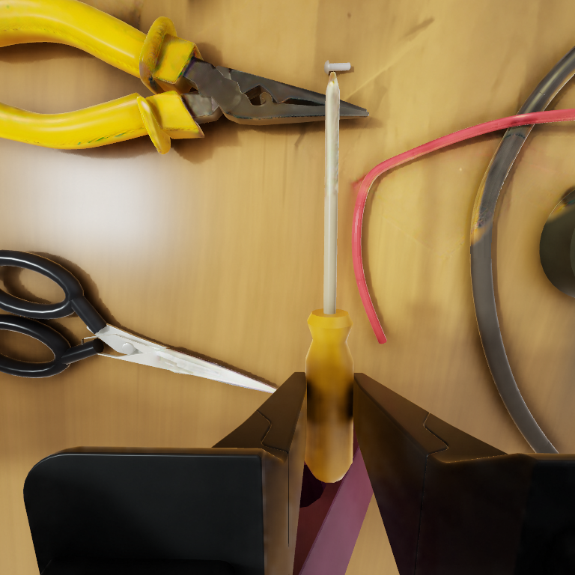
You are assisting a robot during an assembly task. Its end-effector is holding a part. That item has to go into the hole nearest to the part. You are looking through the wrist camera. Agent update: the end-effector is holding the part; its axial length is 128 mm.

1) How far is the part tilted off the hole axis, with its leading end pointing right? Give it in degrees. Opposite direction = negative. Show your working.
Leading end at (327,472)
50 mm back along its center line: (329,336)
If it were straight, that would be at (295,340)
The difference has a component of 34.3 px right
At about 3.05 px/mm, that's 34.3 / 3.05 = 11.2 mm
Its tail end leans asin(11.2 / 50) = 13° that way, so its leading end points left
Answer: -13
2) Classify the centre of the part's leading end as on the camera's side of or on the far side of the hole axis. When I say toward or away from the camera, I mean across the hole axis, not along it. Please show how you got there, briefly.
Leading end at (327,472), hole at (300,485)
Gap along the axis ≈ 4.8 mm
Pushed straight in, it lands at (330,483)
Its miss has a component of 7.5 px towards the camera
Scale that way ≈ 2.22 px/mm
Offset = 7.5 / 2.22 = 3.4 mm
Answer: Camera's side
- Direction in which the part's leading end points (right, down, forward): [0.01, 0.99, 0.17]
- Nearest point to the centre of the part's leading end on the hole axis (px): (297,473)
